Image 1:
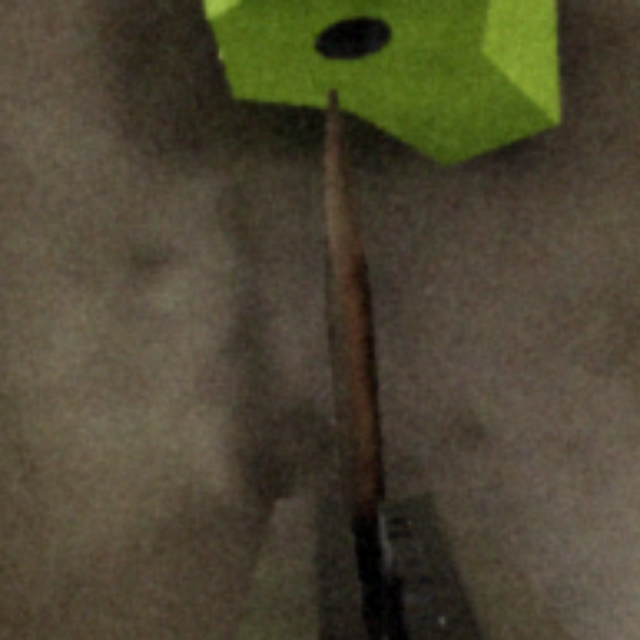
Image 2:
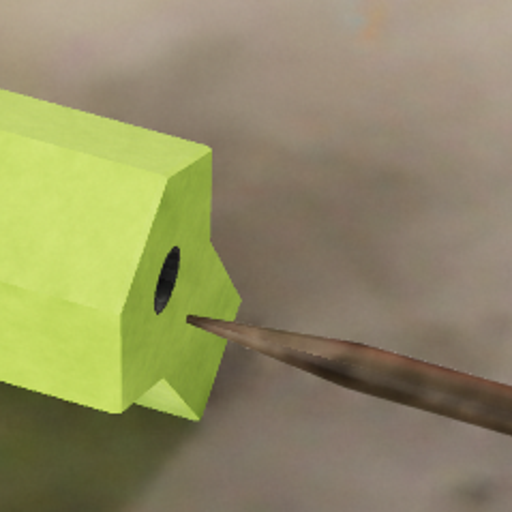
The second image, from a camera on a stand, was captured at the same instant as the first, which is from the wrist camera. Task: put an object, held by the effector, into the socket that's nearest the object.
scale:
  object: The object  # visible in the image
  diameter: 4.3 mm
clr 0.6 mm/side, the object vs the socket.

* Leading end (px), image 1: [332, 91]
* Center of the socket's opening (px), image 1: [353, 39]
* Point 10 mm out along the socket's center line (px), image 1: [363, 170]
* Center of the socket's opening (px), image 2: [167, 280]
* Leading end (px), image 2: [187, 318]
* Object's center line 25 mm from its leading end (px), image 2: [447, 392]
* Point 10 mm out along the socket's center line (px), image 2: [270, 309]
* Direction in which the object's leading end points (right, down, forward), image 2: [-0.95, -0.26, 0.17]
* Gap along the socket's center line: 3 mm
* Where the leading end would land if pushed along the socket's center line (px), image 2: [158, 310]
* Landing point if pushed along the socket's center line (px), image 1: [329, 55]
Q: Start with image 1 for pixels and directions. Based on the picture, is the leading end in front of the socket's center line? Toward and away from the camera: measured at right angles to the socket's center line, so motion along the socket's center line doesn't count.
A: No
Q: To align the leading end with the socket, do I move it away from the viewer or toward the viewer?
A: Toward
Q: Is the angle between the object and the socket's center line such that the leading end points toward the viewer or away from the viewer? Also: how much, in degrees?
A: Away, 0.6 degrees
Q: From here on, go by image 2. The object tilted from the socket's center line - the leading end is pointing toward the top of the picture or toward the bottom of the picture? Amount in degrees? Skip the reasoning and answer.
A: 0.0 degrees
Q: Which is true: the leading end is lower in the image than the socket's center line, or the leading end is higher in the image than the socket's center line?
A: Lower
